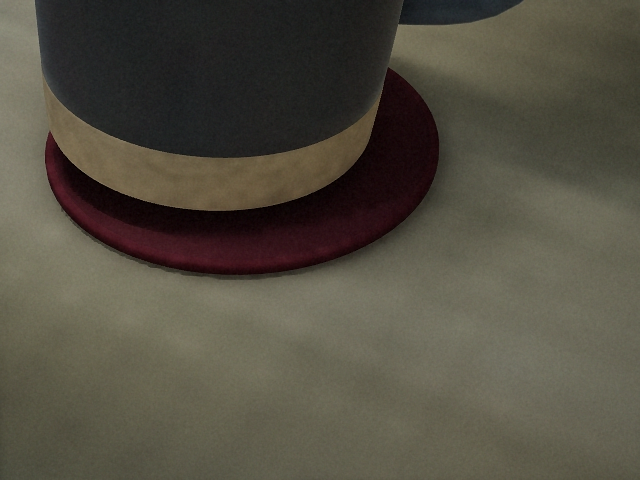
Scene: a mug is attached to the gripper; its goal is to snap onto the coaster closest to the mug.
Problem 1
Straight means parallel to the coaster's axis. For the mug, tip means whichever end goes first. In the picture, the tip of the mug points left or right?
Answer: left
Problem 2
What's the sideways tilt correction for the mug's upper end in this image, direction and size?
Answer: Left, 5°
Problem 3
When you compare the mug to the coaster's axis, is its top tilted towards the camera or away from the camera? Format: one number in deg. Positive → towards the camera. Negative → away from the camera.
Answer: -1
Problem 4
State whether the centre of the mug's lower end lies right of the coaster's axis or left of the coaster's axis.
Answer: Left
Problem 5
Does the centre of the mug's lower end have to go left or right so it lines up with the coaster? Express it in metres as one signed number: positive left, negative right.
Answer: -0.007
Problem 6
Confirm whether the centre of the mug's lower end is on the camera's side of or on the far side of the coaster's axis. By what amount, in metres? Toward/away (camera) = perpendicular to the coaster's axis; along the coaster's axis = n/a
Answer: Far side, 0.002 m
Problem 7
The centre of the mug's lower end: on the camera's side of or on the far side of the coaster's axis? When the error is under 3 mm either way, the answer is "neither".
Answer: neither
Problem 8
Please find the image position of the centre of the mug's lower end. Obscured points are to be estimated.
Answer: [211, 113]
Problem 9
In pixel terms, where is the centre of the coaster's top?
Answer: [244, 135]
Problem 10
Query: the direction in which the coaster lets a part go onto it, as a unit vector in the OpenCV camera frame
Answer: [0.00, 0.76, 0.65]
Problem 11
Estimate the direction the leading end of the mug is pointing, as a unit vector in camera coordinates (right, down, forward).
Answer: [-0.09, 0.77, 0.63]
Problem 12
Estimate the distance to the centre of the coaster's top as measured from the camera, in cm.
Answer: 32.0 cm
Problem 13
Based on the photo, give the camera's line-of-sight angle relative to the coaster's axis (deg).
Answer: 54 degrees
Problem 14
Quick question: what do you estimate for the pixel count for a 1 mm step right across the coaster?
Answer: 4.3
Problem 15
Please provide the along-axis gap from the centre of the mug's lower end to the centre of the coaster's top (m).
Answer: 0.005 m
